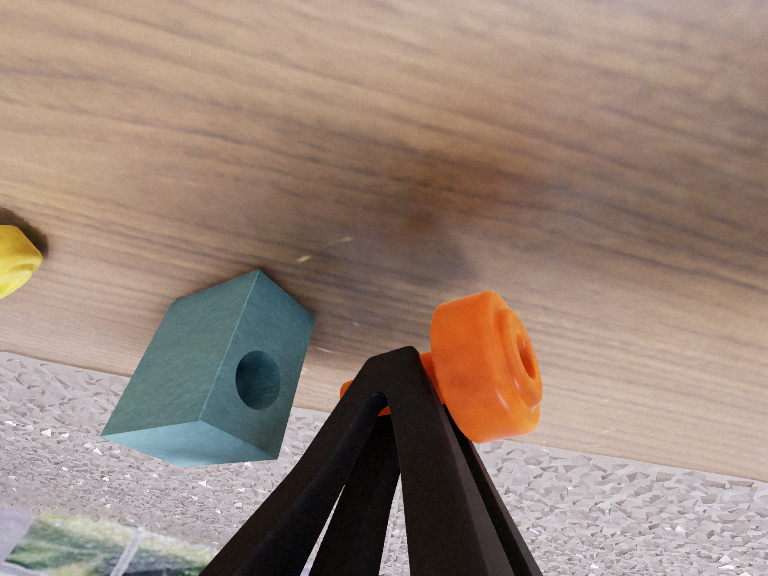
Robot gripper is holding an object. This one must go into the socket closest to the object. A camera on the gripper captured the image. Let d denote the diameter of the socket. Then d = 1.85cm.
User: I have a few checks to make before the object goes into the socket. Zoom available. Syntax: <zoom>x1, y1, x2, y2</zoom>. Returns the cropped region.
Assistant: <zoom>80, 156, 500, 576</zoom>
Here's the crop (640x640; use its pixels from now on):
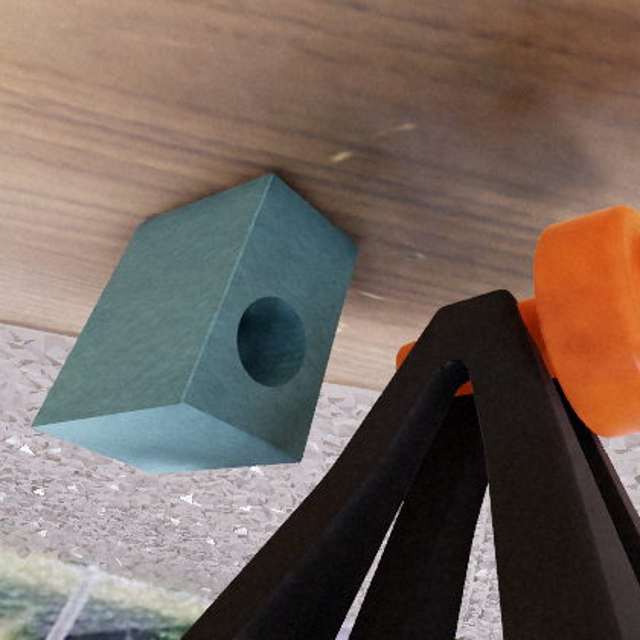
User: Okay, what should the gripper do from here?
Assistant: Tilt the object's tail end 4° down in the image, pivoting on its leading end. Move the object 10.1 mm up in the image and 2.5 mm closer to the camera. Then guide it straight in.
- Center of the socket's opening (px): (273, 340)
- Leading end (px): (411, 370)
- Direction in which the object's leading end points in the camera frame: [-0.83, 0.32, 0.46]
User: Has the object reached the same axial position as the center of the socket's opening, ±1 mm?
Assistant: No
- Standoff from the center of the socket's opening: 31.5 mm
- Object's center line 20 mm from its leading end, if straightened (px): (506, 355)
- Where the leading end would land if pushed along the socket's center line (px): (287, 388)
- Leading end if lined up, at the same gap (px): (394, 315)
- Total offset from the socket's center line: 10.4 mm
